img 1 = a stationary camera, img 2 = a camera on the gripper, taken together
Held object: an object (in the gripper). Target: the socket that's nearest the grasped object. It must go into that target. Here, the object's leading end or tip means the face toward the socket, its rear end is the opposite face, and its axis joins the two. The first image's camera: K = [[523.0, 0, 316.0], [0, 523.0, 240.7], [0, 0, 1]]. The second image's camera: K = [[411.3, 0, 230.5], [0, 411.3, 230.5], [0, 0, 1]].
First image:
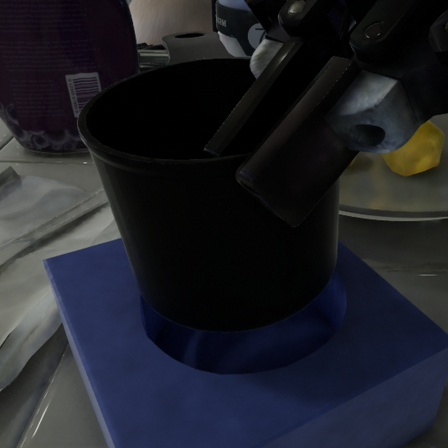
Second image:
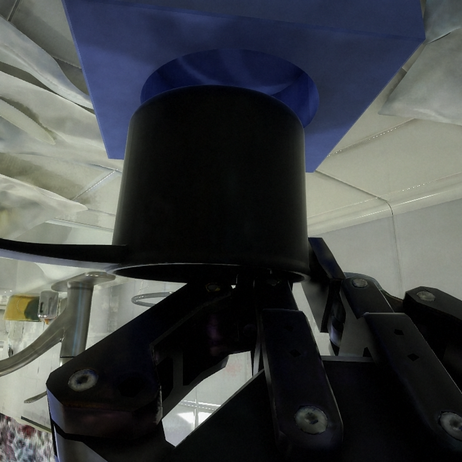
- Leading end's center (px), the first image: [237, 266]
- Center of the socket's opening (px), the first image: [244, 294]
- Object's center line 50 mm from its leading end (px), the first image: [221, 138]
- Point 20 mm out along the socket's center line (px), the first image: [242, 249]
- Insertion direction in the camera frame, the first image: [-0.05, 0.82, 0.58]
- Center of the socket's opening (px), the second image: [229, 110]
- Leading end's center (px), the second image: [216, 127]
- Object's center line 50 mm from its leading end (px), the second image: [213, 246]
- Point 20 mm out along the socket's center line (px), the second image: [229, 153]
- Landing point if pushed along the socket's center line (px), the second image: [217, 108]
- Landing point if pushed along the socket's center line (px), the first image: [238, 285]

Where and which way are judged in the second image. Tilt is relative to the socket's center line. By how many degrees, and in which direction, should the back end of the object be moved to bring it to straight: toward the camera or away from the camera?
3°, toward the camera

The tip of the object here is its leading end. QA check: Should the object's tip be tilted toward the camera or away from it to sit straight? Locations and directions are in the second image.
The tip should be tilted 3° away from the camera.

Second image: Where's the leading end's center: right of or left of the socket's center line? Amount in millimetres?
Left, 5.4 mm

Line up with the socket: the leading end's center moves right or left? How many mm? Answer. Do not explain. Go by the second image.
Right, 5.4 mm

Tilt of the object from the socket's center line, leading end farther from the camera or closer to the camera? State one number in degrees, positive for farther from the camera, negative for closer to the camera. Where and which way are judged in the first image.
+1
